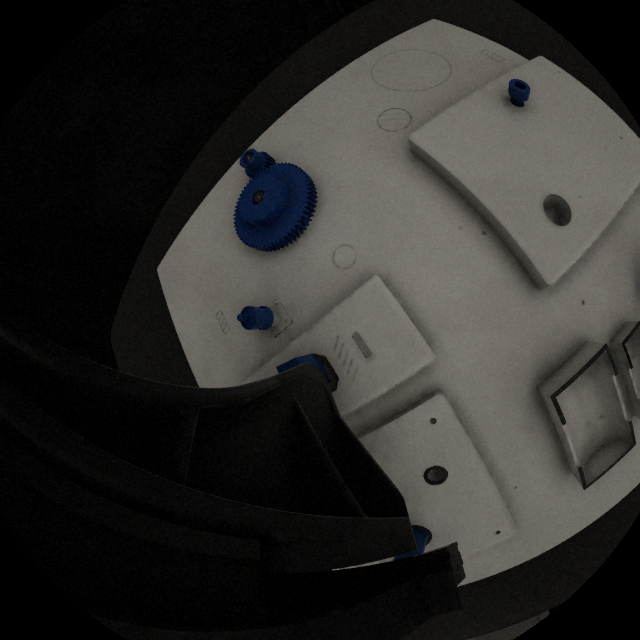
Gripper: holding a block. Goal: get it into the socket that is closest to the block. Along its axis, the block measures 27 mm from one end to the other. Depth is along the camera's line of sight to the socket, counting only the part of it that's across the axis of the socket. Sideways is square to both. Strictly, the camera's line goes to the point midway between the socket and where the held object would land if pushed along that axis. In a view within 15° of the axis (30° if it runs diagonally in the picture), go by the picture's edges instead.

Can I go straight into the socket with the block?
Yes. It's lined up and straight, so slide it straight in.
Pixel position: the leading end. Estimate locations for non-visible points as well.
[319, 373]
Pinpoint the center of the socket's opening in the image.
[321, 374]
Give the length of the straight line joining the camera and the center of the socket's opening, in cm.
13.9 cm
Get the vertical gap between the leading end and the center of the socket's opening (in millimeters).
1.4 mm
